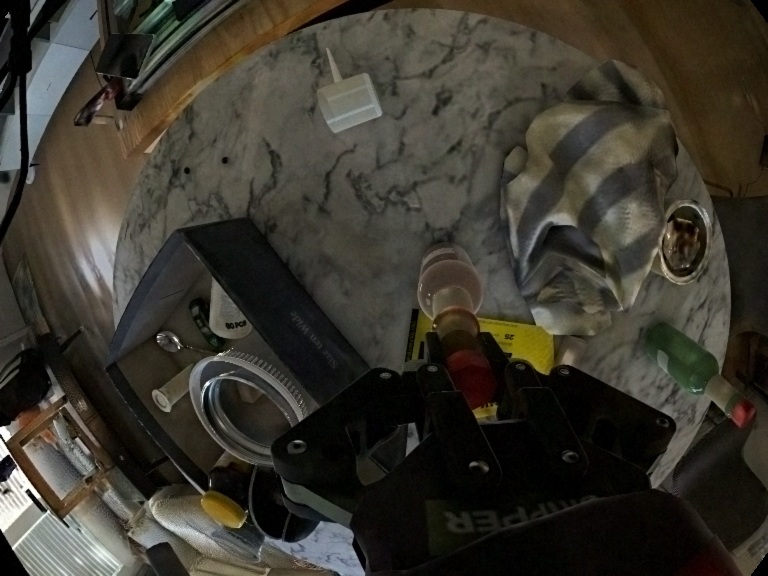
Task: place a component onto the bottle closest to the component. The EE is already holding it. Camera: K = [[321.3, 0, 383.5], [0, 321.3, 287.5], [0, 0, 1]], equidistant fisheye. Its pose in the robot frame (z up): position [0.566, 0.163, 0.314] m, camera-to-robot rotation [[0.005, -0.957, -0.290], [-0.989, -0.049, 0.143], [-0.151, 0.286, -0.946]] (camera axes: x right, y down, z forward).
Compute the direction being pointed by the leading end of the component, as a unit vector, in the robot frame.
[-0.03, 0.12, -0.99]
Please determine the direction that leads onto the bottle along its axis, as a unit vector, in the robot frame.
[0.00, 0.00, -1.00]
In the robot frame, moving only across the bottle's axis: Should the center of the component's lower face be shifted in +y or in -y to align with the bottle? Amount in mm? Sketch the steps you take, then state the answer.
Move right ≈ -1.7 mm, along [0.22, -0.97, 0.00]
Move away from the camera ≈ -9.1 mm, along [-0.97, -0.22, 0.00]
y: -1.7 × -0.97 + -9.1 × -0.22 = 3.7 mm
Final answer: 3.7 mm +y
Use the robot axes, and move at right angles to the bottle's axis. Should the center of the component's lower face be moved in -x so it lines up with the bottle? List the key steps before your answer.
Move right ≈ -1.7 mm, along [0.22, -0.97, 0.00]
Move away from the camera ≈ -9.1 mm, along [-0.97, -0.22, 0.00]
x: -1.7 × 0.22 + -9.1 × -0.97 = 8.5 mm
Final answer: No
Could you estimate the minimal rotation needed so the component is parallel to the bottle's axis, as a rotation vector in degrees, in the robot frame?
[-7, -2, 0]
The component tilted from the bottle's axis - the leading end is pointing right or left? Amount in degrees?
7° left
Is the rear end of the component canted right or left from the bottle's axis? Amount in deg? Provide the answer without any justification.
7° right
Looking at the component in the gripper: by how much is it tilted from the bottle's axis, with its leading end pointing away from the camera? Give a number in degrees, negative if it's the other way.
0
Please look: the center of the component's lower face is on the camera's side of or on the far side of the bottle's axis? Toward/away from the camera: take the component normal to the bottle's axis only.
Far side
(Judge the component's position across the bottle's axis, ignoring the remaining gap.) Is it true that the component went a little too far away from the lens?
Yes
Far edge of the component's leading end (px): (467, 392)
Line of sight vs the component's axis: 32°
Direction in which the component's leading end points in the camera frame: [0.04, -0.26, 0.97]
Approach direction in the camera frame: [0.15, -0.29, 0.95]
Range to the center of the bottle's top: 15.6 cm
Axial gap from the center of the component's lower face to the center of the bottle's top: 8.9 mm
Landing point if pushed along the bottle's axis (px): (463, 362)
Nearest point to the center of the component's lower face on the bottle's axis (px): (459, 355)
